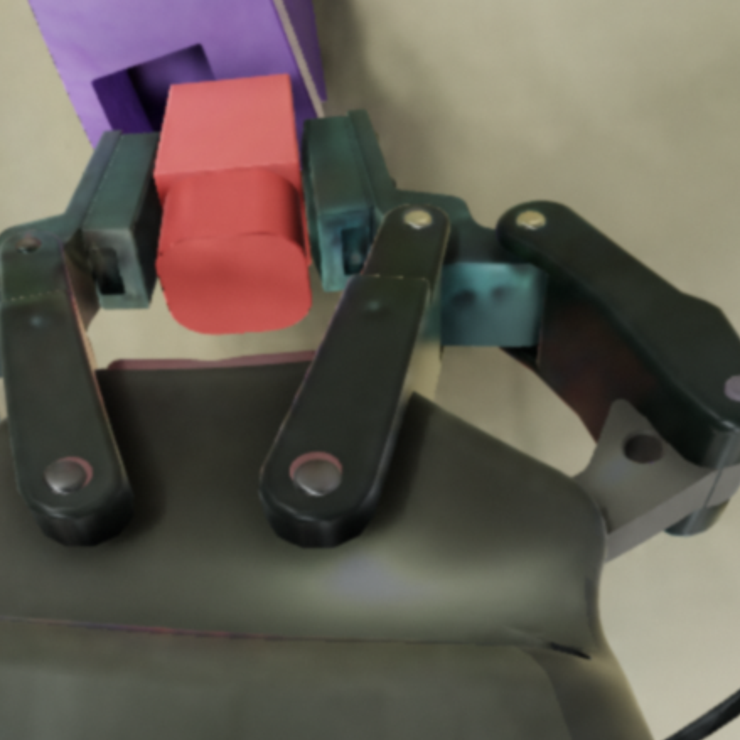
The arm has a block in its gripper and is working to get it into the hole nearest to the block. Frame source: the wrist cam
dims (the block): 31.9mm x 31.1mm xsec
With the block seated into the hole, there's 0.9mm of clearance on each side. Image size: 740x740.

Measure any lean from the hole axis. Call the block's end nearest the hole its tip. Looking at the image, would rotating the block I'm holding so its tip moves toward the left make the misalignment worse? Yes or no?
Yes

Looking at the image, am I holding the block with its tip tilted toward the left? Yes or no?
Yes

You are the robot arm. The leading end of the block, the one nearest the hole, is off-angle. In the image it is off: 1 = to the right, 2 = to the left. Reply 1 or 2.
2

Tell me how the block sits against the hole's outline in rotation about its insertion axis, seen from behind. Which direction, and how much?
Clockwise, 14 degrees

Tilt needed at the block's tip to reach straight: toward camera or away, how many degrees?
Away, 10°

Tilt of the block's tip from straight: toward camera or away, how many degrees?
Toward, 10°

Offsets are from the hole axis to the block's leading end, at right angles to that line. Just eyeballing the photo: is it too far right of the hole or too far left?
It's too far right.

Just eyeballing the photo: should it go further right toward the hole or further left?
It should go further left.

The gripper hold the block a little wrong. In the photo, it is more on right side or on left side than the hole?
Right side
